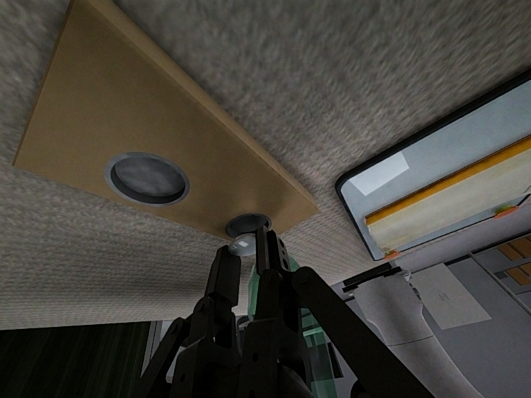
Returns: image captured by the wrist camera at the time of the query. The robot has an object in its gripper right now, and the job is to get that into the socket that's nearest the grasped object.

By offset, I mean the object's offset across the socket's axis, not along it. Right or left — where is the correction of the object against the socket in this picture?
Right
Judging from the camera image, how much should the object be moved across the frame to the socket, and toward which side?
3.2 mm toward the right
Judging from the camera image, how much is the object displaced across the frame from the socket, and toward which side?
3.2 mm toward the left
